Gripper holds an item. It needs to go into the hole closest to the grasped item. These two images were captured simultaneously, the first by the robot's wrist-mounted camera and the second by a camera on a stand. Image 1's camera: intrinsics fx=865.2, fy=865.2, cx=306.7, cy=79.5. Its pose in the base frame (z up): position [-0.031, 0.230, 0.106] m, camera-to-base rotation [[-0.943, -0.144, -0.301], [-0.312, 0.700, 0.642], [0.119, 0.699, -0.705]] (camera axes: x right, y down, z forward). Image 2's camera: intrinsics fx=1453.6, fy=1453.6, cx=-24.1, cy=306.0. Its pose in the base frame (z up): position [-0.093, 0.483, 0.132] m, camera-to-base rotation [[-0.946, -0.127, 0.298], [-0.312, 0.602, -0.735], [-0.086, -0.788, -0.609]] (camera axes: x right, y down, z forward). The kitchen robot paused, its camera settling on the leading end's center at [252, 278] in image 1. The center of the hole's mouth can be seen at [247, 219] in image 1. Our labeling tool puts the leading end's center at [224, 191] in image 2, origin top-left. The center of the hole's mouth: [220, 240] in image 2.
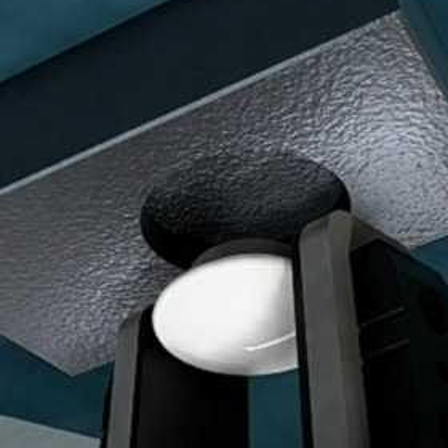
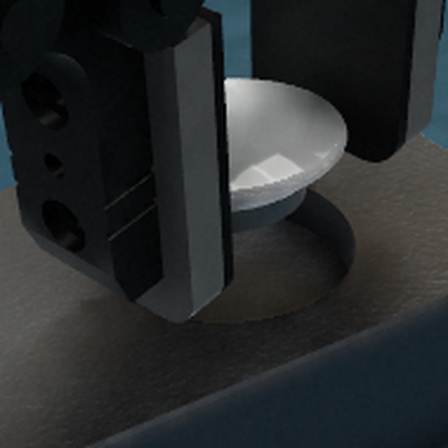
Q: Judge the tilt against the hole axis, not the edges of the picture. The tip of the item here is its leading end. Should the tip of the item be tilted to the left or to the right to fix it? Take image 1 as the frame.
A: The tip should be tilted to the left.

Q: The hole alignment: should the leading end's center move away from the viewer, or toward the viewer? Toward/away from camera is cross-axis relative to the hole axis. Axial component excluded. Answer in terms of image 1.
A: Toward

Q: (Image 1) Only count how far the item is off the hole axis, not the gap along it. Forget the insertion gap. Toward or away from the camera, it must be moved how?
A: Toward the camera

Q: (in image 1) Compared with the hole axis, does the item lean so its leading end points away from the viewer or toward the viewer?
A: Away
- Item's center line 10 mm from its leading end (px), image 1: [252, 336]
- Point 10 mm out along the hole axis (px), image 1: [251, 274]
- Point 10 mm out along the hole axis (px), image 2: [221, 173]
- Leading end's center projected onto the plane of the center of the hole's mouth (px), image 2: [223, 252]
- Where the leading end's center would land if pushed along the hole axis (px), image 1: [247, 229]

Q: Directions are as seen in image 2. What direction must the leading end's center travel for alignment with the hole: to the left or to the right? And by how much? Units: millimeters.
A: Left, 0.4 mm

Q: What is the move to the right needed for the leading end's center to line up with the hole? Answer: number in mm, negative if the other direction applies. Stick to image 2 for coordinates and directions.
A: -0.4
